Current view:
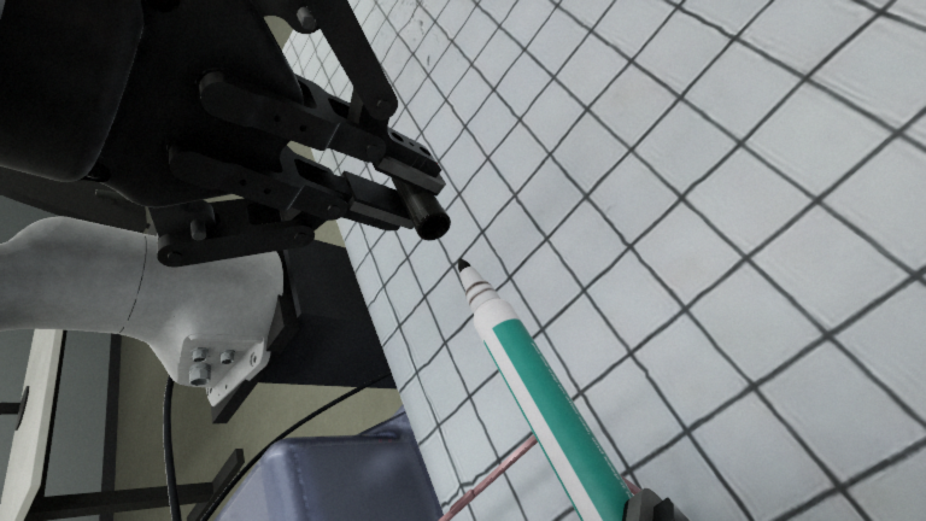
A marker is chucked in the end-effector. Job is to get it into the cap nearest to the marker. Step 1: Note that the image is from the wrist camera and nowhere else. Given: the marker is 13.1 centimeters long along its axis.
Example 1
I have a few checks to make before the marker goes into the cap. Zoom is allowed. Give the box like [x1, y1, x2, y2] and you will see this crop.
[390, 200, 520, 330]
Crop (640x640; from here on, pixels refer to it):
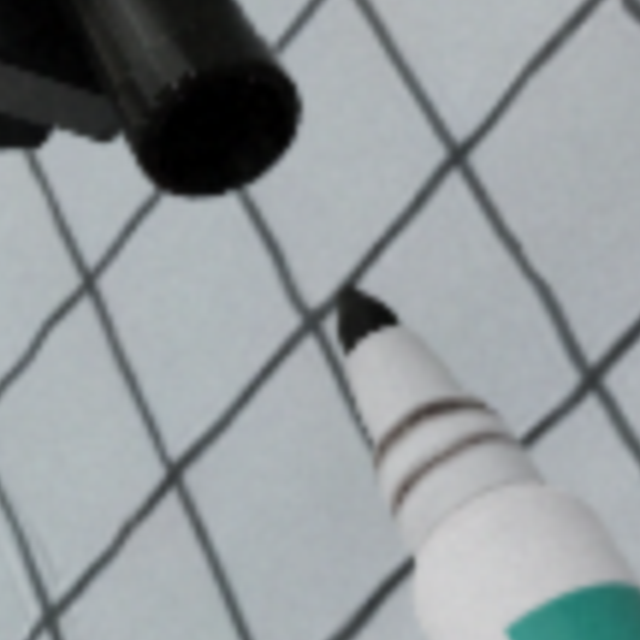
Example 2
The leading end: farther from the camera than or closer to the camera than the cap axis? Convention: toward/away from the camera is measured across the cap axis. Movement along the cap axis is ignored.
farther
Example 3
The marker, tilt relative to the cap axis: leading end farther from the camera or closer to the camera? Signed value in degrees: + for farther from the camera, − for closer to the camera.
-1
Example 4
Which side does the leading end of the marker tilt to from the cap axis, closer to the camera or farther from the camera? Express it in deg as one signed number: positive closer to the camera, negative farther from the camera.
1
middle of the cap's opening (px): [222, 134]
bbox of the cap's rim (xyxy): [155, 77, 287, 188]
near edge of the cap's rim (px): [196, 90]
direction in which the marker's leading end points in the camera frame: [-0.40, -0.67, 0.62]
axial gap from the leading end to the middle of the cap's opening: 21.7 mm
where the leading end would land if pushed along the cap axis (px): [251, 133]
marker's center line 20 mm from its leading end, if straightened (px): [441, 455]
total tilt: 1 deg
